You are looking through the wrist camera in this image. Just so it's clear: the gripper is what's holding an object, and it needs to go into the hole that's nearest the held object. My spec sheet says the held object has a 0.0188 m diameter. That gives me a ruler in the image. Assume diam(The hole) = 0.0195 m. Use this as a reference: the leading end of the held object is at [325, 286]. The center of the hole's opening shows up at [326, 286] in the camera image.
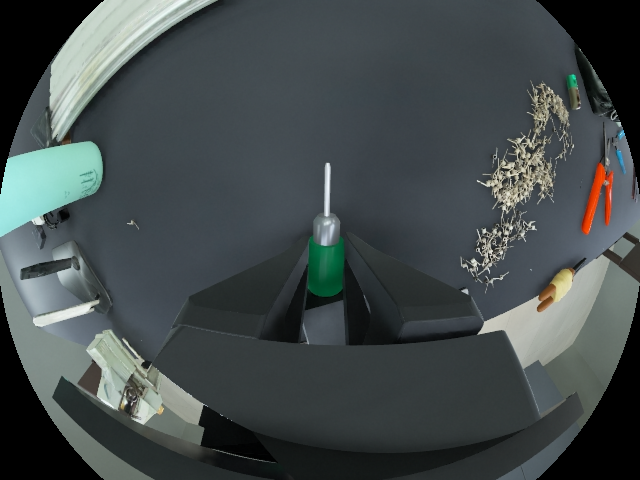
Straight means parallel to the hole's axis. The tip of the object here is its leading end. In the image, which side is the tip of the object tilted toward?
Left
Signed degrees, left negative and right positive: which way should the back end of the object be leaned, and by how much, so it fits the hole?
-8.2°
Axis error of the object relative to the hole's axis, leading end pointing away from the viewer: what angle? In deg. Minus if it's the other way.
3.7
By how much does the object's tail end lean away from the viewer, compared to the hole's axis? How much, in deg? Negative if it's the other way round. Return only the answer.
-3.7
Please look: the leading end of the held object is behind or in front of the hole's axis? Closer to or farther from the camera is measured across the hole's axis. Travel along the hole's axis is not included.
In front
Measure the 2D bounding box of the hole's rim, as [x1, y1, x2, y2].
[308, 276, 344, 298]
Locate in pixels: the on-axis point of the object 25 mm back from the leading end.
[326, 243]
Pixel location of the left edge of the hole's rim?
[308, 289]
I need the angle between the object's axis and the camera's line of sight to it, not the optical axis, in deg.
52.5
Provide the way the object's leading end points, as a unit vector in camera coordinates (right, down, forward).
[-0.01, 0.90, 0.43]
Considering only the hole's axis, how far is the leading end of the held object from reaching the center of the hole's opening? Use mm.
1 mm
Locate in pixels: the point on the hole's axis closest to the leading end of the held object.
[326, 284]
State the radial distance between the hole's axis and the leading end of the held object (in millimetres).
2
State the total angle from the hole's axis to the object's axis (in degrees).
8.9
